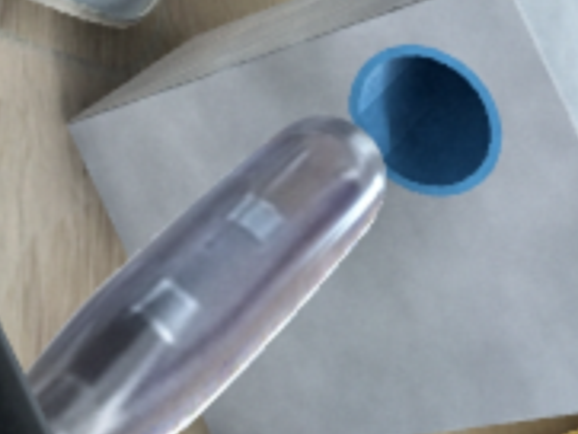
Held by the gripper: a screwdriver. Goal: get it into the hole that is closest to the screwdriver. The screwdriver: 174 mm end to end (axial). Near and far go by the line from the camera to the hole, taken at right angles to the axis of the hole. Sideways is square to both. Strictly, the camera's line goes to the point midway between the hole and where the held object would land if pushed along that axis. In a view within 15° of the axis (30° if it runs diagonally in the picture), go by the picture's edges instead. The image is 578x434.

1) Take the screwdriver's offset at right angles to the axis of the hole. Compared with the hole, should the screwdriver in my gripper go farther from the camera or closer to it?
It should go closer to the camera.
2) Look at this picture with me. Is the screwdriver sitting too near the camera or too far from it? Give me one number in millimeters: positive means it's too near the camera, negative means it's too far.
-7.1 mm
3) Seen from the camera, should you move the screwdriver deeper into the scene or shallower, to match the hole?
Shallower
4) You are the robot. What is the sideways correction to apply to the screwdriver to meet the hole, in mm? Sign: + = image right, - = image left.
+4.3 mm
